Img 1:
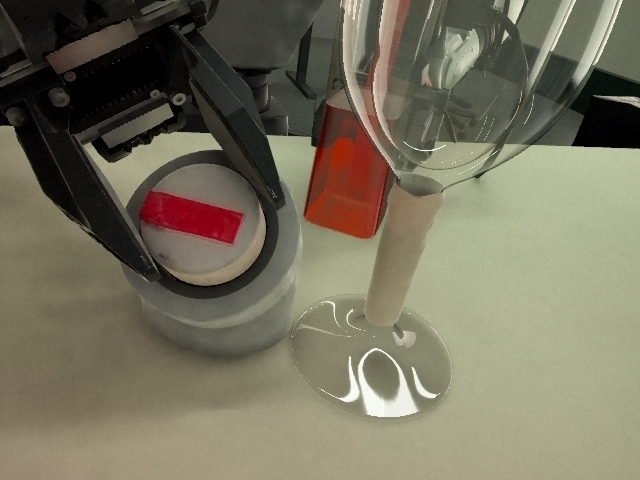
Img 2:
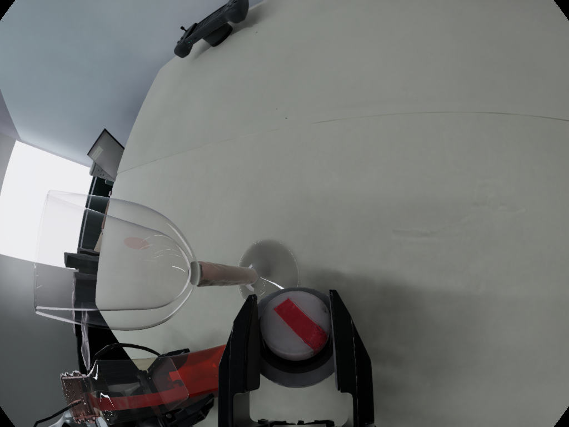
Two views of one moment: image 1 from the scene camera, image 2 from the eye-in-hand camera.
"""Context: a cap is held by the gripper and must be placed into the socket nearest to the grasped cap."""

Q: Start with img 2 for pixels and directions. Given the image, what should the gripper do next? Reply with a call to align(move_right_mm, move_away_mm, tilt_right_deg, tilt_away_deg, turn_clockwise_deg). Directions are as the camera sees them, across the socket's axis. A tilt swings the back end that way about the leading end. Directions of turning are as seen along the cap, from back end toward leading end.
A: align(0.2, -1.9, 1, -1, 0)
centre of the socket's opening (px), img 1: (208, 229)
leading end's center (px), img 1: (210, 230)
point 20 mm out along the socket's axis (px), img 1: (192, 208)
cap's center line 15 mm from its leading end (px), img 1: (199, 215)
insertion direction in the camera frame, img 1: [0.02, 0.31, 0.95]
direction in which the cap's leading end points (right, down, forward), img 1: [-0.01, 0.31, 0.95]
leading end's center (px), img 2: (296, 329)
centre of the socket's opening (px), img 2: (296, 333)
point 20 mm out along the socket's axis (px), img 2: (296, 322)
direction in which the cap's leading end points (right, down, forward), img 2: [0.08, 0.72, 0.69]
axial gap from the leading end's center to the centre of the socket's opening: 2.7 mm
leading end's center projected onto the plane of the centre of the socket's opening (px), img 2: (296, 330)
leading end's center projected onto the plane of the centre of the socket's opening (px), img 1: (211, 233)
